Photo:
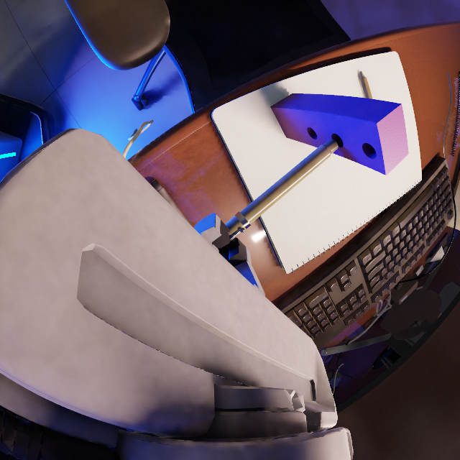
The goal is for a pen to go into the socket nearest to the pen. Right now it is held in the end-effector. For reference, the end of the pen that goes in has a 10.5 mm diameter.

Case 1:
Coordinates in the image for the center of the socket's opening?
(337, 140)

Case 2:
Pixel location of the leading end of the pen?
(334, 143)

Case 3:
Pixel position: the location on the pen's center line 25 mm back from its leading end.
(311, 162)

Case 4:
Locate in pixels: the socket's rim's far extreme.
(334, 142)

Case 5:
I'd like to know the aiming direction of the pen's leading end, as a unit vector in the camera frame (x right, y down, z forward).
[0.76, -0.64, -0.07]

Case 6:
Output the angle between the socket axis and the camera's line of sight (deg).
57.9 deg

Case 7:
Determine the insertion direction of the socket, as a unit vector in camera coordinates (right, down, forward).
[0.79, -0.61, -0.04]

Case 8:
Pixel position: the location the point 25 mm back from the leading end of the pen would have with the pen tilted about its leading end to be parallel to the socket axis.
(310, 161)

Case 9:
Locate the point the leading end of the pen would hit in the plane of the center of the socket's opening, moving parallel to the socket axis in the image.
(335, 142)

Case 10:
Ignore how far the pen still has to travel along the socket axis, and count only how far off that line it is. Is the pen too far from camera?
Yes

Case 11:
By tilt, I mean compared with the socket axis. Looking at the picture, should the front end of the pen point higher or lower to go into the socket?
lower

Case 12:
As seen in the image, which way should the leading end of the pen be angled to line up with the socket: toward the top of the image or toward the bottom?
bottom

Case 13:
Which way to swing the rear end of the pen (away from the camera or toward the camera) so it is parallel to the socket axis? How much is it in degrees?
Toward, 1.3 deg
